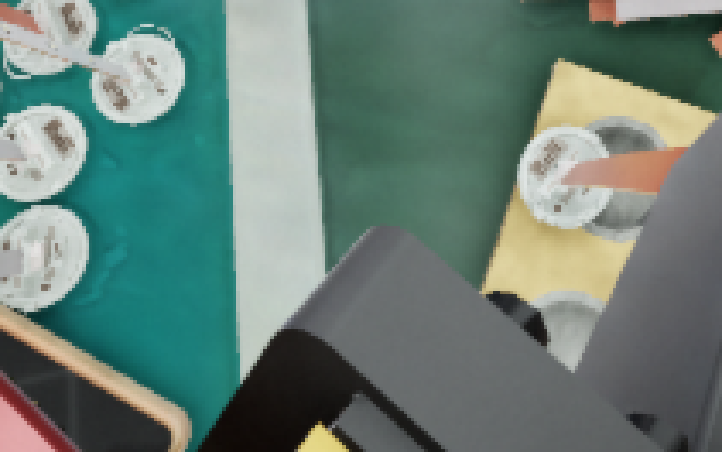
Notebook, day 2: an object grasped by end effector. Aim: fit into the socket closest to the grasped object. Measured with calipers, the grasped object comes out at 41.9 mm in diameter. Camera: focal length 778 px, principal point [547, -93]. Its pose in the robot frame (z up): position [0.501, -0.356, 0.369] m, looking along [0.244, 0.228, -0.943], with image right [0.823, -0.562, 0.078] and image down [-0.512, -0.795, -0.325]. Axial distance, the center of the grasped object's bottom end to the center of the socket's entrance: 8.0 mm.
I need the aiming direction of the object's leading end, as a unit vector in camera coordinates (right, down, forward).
[-0.06, 0.32, 0.95]
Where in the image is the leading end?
[565, 175]
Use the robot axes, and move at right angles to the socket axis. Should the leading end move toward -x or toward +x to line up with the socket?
+x
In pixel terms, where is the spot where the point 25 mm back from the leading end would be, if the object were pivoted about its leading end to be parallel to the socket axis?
[571, 175]
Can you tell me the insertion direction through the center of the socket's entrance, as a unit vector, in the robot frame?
[0.00, 0.00, -1.00]
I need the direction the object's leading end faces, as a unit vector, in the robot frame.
[0.02, 0.00, -1.00]
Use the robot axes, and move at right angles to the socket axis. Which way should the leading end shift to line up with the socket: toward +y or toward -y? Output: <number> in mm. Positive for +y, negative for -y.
-14.7
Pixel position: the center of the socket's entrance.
[618, 177]
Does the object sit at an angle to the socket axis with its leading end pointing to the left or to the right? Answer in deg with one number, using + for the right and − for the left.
1
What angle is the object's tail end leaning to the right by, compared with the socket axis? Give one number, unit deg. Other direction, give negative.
-1
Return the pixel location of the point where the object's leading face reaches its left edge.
[518, 175]
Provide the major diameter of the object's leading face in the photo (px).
101
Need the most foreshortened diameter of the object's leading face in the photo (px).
94
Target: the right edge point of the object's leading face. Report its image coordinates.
[613, 175]
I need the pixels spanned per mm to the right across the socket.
2.2
